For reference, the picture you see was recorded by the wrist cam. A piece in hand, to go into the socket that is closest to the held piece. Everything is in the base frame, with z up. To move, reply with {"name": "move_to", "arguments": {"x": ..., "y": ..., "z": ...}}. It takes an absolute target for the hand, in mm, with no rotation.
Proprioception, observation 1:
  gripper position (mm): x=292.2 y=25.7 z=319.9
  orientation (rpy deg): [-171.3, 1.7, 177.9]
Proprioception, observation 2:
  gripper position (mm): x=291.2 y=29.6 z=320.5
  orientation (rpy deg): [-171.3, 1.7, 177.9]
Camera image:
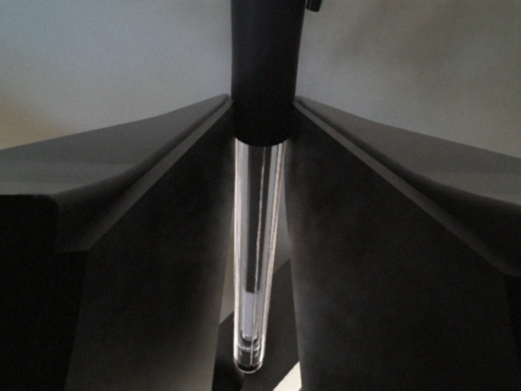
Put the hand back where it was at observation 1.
{"name": "move_to", "arguments": {"x": 292.2, "y": 25.7, "z": 319.9}}

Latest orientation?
[-171.3, 1.7, 177.9]
